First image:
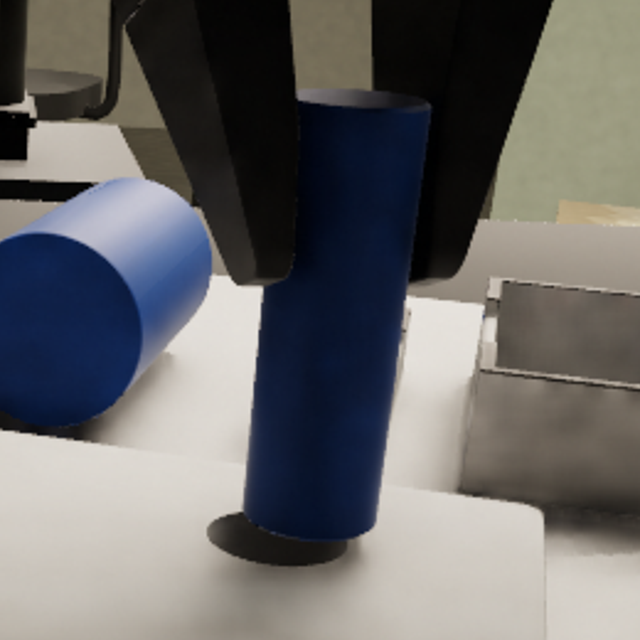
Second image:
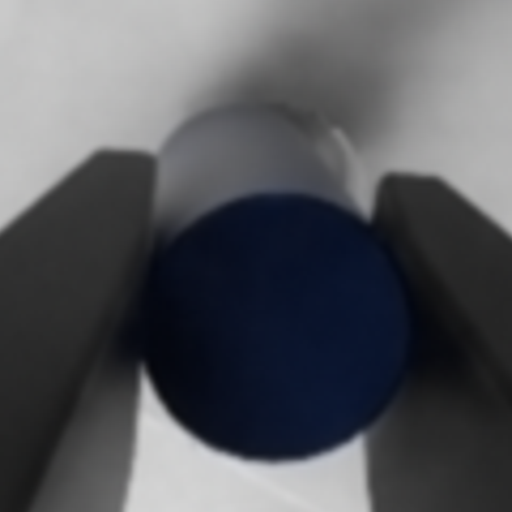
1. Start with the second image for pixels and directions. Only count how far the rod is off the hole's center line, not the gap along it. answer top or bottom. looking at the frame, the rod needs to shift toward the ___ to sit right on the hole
bottom

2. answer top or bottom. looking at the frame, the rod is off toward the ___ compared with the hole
top

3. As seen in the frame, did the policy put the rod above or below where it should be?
Above

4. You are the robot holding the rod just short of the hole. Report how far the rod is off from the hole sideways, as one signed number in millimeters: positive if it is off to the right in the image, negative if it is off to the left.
-4 mm

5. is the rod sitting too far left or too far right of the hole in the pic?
too far left
